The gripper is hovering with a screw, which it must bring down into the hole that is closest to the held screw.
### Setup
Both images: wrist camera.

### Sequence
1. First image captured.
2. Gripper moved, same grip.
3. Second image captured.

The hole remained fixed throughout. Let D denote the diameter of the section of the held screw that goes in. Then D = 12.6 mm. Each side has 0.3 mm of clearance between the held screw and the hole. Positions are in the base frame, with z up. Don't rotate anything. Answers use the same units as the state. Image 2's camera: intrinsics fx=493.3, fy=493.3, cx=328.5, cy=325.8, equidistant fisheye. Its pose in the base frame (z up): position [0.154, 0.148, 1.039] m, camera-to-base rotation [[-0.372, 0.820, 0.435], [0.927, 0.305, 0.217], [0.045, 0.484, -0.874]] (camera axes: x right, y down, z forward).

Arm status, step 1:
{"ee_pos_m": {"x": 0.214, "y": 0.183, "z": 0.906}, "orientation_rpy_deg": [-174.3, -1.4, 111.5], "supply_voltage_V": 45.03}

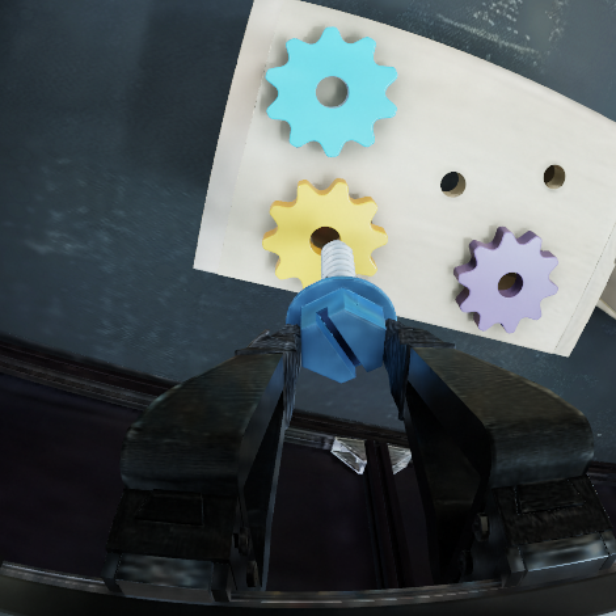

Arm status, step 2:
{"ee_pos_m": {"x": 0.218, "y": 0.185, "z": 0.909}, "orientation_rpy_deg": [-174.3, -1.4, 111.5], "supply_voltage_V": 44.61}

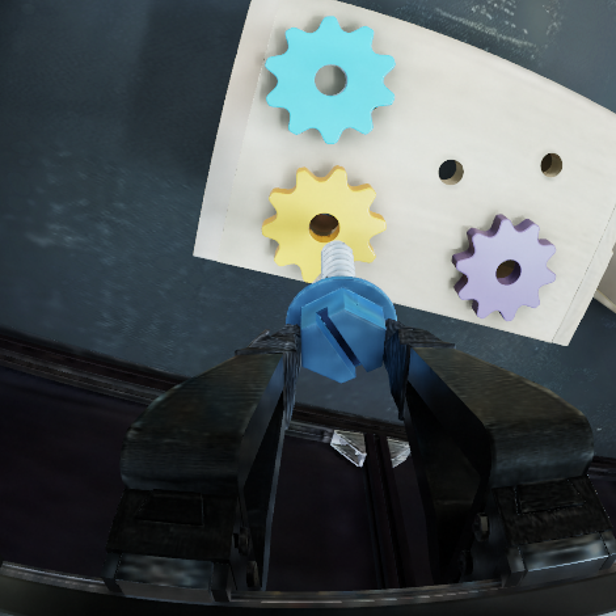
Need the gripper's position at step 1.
{"x": 0.214, "y": 0.183, "z": 0.906}

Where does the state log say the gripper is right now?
{"x": 0.218, "y": 0.185, "z": 0.909}
